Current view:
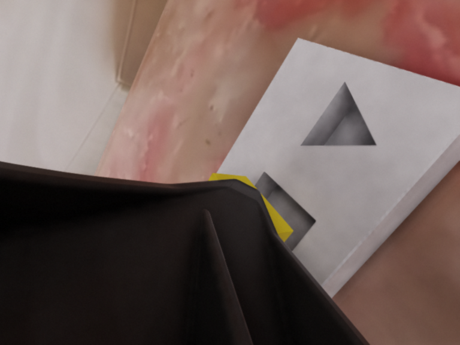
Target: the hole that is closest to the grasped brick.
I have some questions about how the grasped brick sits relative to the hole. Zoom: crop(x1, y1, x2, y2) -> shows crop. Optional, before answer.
crop(180, 120, 400, 340)
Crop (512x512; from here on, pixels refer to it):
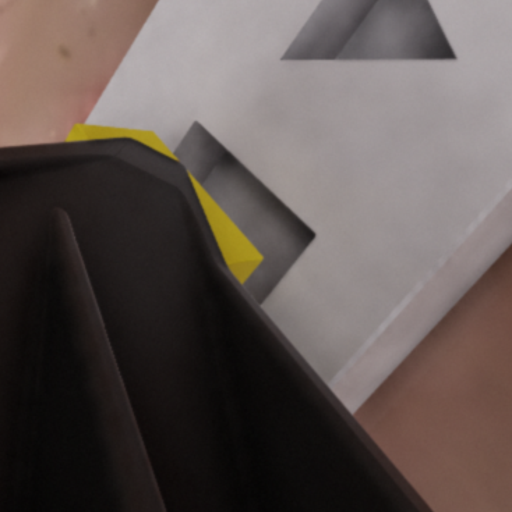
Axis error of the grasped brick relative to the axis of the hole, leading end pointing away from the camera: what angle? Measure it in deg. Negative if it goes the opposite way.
0.7
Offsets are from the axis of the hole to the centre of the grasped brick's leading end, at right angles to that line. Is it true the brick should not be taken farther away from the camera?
Yes
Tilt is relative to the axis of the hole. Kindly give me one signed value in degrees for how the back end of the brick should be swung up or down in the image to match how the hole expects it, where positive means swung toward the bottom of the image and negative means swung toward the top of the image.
-7.0°
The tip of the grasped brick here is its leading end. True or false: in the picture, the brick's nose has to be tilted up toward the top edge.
False
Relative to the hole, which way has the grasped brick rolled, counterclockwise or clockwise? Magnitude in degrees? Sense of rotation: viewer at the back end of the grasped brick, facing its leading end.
clockwise, 4.2 deg
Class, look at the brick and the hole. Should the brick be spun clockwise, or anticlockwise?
anticlockwise
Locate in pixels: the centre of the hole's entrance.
(198,241)
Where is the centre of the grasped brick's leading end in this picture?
(156,252)
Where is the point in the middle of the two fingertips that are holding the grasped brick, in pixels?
(96,222)
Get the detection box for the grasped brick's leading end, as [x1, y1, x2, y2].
[75, 130, 264, 381]
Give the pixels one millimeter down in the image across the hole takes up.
5.5
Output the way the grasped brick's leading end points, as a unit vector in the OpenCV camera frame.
[0.71, 0.08, 0.70]
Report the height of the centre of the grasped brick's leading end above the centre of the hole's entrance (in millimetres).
6.5 mm
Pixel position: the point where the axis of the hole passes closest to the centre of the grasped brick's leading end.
(175,239)
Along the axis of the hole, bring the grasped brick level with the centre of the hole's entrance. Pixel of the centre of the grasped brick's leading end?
(179,254)
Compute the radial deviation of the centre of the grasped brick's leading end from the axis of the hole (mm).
4.9 mm
